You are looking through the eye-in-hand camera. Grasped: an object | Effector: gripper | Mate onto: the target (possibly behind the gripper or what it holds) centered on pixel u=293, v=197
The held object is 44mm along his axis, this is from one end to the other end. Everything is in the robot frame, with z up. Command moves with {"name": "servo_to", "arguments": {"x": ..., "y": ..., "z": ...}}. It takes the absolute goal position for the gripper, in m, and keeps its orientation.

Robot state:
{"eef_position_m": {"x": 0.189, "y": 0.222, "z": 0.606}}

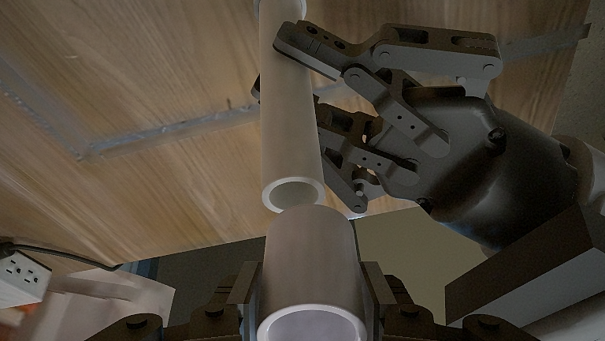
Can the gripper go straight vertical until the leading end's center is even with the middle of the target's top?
{"name": "servo_to", "arguments": {"x": 0.189, "y": 0.222, "z": 0.587}}
